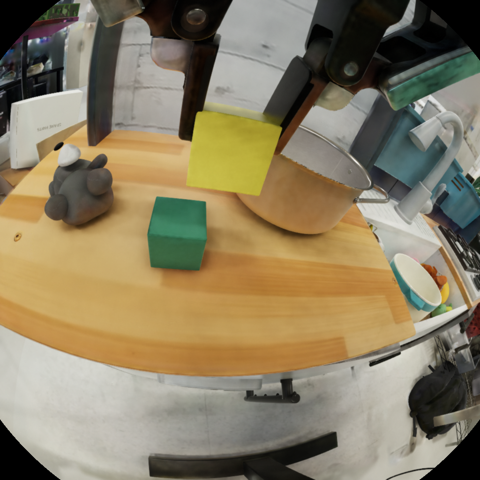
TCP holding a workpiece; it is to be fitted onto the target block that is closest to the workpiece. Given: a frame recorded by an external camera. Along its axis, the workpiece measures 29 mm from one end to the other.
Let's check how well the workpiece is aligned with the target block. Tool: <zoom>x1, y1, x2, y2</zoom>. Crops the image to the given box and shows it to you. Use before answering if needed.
<zoom>120, 110, 340, 330</zoom>
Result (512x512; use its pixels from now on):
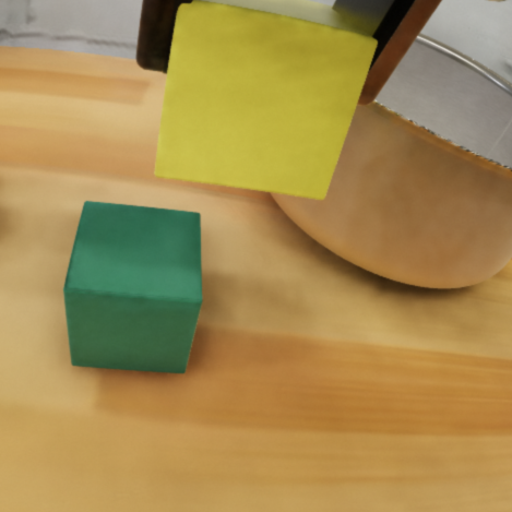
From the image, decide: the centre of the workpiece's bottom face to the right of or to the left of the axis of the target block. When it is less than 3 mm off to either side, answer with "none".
right
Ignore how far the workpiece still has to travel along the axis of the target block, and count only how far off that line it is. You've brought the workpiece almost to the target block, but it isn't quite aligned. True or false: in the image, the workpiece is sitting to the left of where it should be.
False
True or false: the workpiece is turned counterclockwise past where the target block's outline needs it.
False
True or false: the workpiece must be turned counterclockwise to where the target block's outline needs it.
True
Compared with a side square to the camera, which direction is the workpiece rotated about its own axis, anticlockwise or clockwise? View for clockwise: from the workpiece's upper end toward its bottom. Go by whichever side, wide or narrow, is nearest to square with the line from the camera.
anticlockwise
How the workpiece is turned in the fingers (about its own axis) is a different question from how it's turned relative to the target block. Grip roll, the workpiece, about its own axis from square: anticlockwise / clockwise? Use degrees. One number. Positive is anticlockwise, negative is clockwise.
-2
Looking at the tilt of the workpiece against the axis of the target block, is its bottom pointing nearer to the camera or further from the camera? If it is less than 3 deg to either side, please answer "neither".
nearer
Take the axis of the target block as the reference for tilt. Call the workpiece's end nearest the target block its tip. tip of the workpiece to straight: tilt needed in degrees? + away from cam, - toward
+5°
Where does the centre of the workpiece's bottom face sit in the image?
(238, 151)
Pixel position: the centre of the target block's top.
(137, 246)
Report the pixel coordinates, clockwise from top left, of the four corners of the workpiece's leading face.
(168, 112), (300, 133), (324, 202), (153, 178)
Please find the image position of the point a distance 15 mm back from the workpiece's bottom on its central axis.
(254, 77)
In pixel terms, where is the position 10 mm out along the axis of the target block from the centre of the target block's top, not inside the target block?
(141, 211)
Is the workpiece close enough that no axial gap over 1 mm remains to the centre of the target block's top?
no
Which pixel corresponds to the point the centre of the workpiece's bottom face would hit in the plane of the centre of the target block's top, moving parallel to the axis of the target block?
(210, 255)
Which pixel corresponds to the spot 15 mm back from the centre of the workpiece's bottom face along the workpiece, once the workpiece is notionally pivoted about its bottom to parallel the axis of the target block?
(258, 81)
